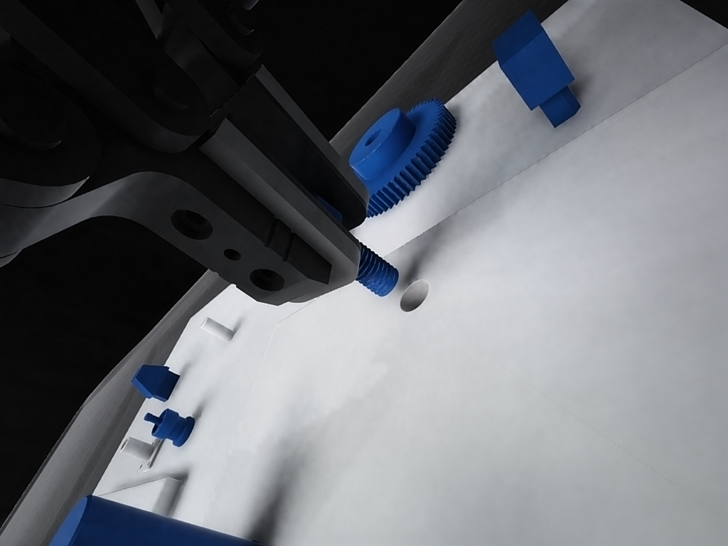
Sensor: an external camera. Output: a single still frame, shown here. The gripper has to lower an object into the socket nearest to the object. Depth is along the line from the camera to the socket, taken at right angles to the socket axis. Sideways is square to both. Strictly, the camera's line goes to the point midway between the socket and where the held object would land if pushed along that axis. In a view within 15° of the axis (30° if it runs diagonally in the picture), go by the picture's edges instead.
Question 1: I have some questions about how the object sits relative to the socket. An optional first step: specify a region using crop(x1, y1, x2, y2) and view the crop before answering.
crop(340, 210, 450, 320)
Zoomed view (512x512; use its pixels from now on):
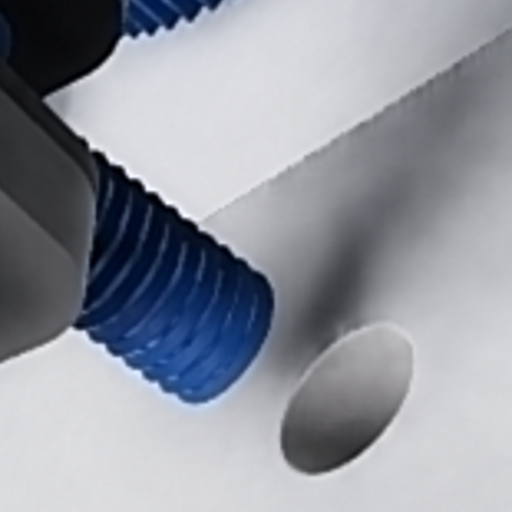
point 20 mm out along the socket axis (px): x=68, y=178
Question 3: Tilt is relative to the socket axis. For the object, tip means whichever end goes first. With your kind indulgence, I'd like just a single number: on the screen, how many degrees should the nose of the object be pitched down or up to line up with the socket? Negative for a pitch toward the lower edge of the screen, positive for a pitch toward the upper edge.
-2°
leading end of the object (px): x=222, y=339
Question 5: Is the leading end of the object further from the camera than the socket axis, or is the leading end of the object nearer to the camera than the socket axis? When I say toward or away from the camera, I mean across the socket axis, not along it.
further
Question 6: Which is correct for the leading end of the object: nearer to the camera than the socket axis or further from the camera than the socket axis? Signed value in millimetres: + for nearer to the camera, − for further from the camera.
-4.7
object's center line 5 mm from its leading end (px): x=155, y=290
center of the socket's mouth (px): x=344, y=397
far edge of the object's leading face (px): x=194, y=316
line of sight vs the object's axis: 61 deg
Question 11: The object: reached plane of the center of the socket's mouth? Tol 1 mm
no
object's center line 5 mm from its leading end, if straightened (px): x=156, y=288
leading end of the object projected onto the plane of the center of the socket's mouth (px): x=288, y=390
